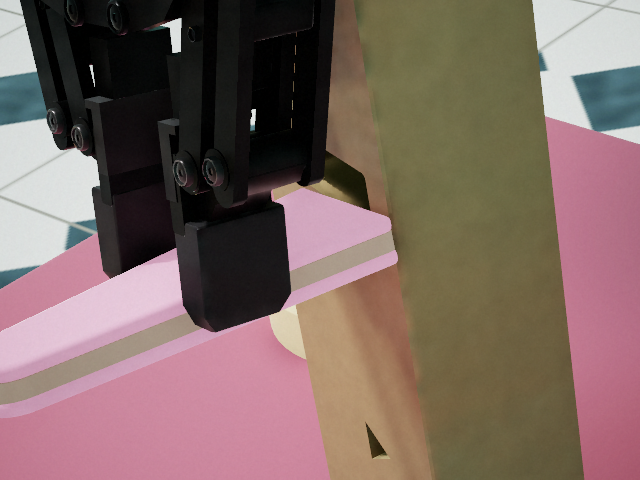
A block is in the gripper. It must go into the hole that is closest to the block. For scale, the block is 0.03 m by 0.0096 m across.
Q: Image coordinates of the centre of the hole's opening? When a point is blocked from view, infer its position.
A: (326, 173)
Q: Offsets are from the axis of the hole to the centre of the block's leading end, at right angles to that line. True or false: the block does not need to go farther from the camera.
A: False
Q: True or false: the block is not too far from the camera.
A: True
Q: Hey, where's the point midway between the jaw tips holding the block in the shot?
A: (195, 299)
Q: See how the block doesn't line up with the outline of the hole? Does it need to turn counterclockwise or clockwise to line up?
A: clockwise
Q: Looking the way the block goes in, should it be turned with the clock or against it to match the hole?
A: With it
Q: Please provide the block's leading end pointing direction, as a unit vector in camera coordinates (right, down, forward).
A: [0.82, -0.36, 0.45]
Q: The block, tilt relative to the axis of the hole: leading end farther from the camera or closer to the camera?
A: Farther
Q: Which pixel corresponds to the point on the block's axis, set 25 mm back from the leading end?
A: (241, 270)
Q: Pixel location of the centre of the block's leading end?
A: (351, 223)
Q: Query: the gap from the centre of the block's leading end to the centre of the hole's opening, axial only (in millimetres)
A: 5
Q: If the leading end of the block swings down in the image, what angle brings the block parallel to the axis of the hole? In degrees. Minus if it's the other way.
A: 0
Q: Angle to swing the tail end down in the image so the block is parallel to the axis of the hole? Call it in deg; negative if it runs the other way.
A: 0
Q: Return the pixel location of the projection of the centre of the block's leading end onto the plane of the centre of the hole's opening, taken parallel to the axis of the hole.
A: (372, 213)
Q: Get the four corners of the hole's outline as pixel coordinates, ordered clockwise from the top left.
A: (281, 121), (364, 174), (373, 228), (291, 172)
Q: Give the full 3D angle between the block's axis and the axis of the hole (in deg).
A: 5
